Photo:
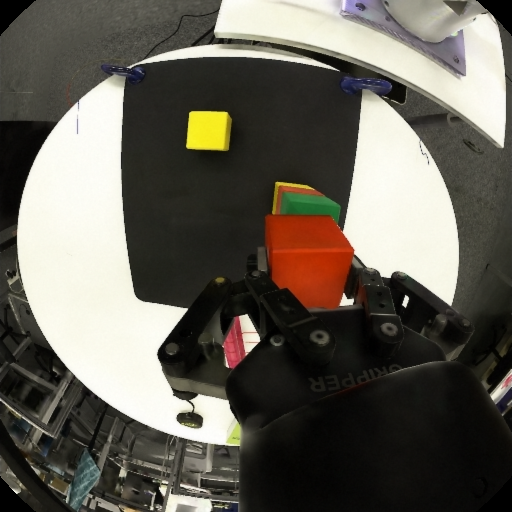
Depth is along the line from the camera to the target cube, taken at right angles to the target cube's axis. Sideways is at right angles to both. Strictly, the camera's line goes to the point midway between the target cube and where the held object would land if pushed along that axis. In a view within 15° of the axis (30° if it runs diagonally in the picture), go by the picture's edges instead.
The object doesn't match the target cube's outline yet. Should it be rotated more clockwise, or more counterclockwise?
It should be rotated more clockwise.
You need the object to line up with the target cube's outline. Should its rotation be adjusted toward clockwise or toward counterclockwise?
It should be adjusted toward clockwise.
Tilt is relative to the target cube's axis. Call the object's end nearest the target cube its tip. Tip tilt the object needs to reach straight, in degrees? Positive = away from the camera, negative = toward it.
+8°
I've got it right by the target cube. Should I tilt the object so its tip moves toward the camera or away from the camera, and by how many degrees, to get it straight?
Tip away from the camera, 8°
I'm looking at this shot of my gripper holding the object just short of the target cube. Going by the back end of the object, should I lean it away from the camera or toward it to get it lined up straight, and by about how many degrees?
Toward the camera, 8°
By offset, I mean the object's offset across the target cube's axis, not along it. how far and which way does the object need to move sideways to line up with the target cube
16.8 mm right
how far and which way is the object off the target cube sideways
16.8 mm left
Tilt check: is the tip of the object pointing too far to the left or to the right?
right
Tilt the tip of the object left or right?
Left
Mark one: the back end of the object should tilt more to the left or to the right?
right
